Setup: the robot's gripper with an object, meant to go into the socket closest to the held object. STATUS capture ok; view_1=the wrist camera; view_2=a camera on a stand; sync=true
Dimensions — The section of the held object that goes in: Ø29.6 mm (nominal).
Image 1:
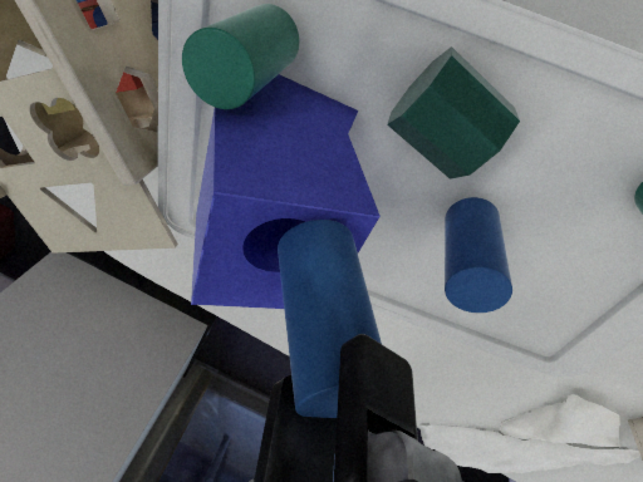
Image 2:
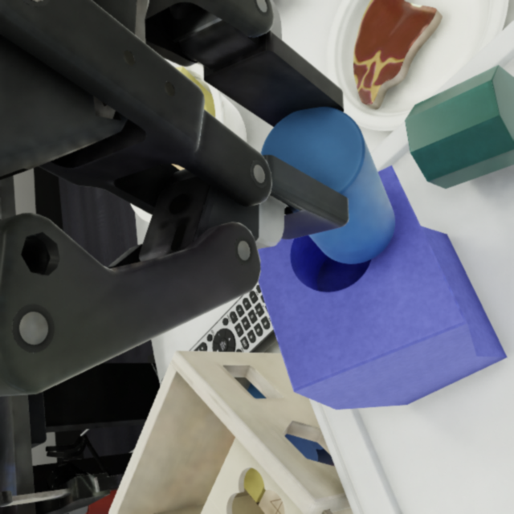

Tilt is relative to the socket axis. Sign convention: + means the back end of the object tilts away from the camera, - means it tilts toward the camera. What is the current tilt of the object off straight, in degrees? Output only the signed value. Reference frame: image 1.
+4

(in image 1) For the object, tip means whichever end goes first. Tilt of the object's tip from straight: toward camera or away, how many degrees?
Toward, 4°

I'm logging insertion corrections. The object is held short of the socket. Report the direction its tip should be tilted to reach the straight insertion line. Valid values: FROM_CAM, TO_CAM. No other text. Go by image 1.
FROM_CAM

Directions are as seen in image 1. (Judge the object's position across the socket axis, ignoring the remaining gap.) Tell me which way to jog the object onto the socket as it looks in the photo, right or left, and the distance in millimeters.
Left, 12.5 millimeters
